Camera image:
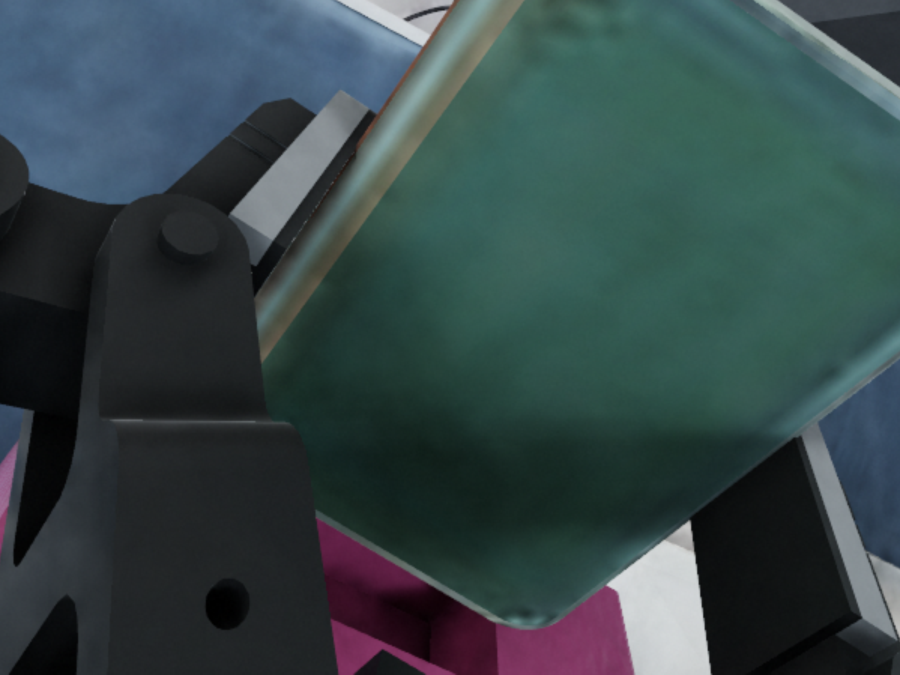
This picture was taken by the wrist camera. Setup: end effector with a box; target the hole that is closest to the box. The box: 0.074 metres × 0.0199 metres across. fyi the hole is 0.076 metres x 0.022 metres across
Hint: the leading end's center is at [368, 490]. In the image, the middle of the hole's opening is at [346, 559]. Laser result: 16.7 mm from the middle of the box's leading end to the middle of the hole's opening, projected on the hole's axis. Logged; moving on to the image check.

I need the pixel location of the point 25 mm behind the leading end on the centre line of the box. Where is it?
[440, 412]
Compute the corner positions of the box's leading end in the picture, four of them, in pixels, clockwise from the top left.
[240, 358], [519, 528], [509, 635], [186, 444]
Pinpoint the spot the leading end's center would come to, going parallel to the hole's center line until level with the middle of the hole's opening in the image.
[316, 537]
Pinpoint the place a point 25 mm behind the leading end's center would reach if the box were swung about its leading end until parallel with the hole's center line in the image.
[455, 412]
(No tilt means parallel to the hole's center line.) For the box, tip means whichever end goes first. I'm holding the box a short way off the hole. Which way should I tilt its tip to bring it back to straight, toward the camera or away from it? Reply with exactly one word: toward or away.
toward
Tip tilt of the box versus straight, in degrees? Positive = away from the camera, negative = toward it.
+7°
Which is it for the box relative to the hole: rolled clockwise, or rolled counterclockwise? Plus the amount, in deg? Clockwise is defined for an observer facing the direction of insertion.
Clockwise, 9°
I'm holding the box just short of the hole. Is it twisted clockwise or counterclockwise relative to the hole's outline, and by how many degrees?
Clockwise, 9 degrees.
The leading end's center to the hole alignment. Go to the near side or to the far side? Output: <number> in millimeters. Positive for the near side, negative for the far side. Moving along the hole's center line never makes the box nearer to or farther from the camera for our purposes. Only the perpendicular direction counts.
-3.4
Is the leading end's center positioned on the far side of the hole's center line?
No
